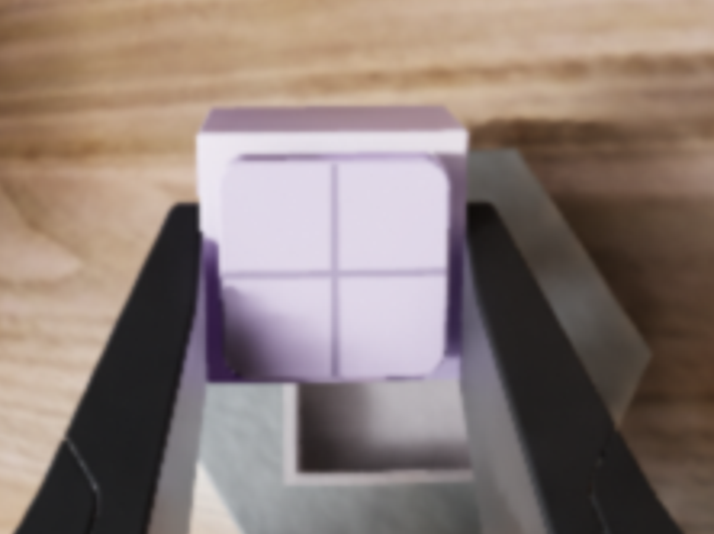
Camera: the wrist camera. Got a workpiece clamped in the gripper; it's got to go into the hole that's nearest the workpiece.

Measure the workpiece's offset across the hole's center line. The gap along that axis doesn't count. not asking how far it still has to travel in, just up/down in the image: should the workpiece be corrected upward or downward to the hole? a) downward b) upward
a
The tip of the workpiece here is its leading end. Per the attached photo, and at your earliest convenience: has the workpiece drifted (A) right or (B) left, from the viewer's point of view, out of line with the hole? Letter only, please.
B
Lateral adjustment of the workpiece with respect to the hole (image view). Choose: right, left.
Right
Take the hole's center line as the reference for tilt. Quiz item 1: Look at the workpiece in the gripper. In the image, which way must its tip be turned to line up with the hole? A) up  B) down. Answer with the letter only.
B
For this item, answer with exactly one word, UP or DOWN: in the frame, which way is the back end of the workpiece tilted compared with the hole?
DOWN
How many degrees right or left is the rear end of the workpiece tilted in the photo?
4° right.
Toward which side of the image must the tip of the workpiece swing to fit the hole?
Right
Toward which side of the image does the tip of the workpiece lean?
Left
